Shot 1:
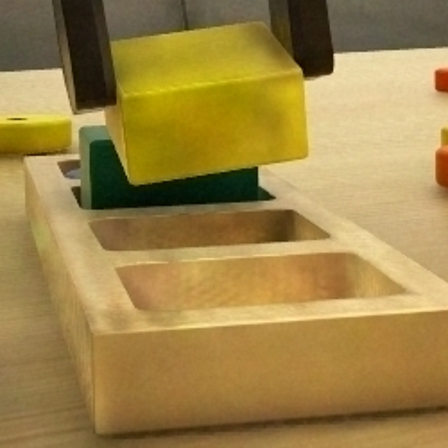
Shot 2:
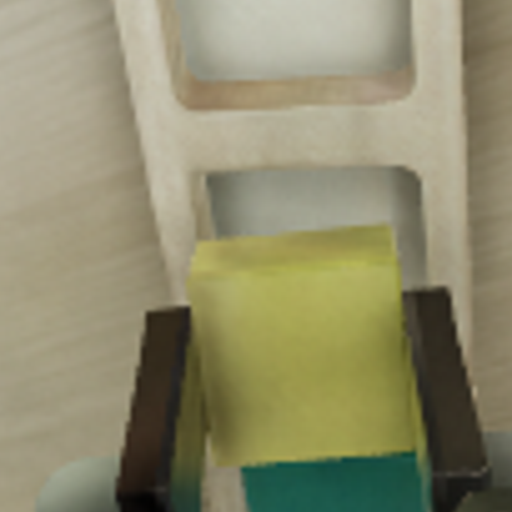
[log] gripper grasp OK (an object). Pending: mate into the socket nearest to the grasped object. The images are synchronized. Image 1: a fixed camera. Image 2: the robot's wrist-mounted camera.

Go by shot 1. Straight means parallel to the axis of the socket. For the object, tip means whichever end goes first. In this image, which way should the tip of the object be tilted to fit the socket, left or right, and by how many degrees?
Left, 4 degrees

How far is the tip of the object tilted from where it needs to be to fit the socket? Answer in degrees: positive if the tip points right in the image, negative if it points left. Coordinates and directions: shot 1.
+4°

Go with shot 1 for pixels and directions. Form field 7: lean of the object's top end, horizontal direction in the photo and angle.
Left, 4°

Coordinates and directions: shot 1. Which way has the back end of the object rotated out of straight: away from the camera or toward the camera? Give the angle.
Toward the camera, 14°

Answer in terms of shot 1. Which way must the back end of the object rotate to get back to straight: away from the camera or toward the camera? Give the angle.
Away from the camera, 14°

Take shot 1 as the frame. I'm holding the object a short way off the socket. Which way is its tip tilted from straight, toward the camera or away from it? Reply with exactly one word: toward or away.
away
